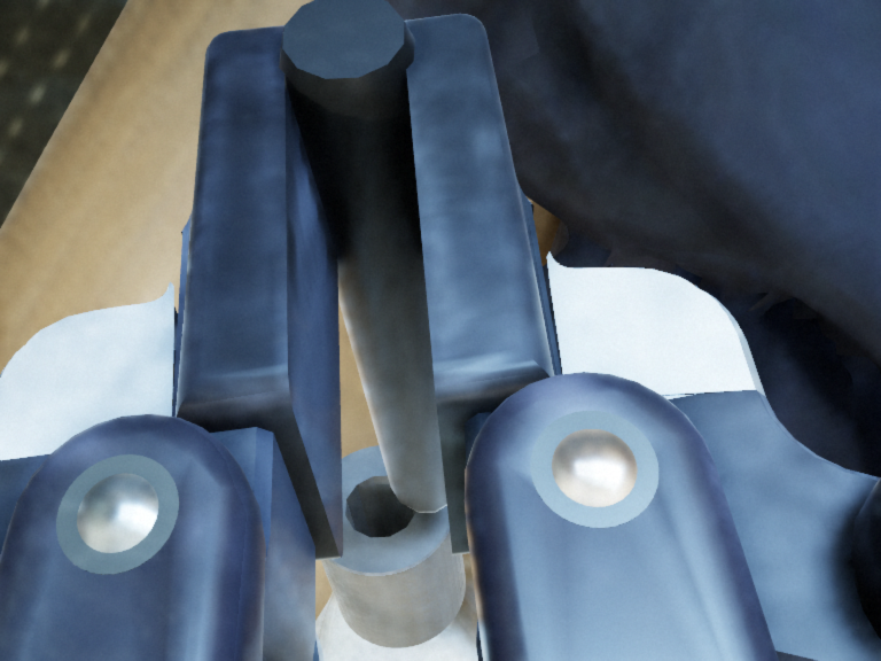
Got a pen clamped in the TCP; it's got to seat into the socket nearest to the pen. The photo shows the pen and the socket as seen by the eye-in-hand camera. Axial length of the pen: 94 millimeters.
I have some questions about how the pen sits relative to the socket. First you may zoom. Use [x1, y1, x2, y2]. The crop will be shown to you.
[220, 281, 600, 661]
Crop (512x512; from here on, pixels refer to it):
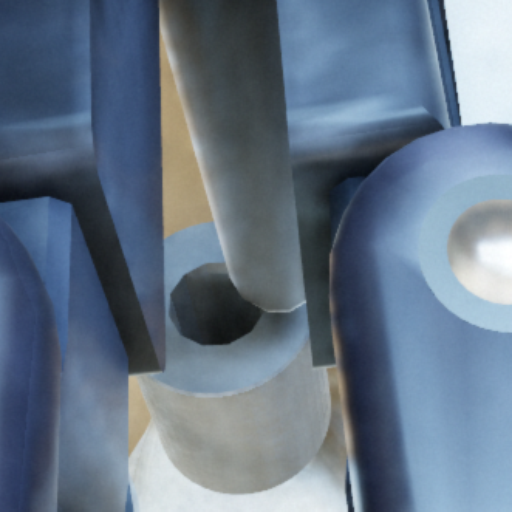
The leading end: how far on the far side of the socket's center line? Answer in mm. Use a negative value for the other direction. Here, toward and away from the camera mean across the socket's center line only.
-3.1
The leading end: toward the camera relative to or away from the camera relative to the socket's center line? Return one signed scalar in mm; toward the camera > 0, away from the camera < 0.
3.1
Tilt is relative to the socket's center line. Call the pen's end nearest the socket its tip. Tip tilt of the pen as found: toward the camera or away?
As found, the tip is tilted 11° away from the camera.
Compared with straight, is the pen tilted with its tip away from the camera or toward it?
It's tilted with its tip away from the camera.
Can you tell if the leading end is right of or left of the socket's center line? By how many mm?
right, 8.0 mm
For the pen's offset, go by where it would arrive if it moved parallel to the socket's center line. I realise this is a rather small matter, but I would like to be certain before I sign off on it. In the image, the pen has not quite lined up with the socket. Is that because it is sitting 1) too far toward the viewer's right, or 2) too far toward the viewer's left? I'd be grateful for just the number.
1
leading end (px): (278, 276)
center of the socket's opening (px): (216, 302)
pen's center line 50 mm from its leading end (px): (240, 68)
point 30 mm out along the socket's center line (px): (180, 158)
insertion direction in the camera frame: [0.08, 0.65, 0.76]
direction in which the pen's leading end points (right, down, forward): [0.05, 0.49, 0.87]
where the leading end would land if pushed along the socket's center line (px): (284, 309)
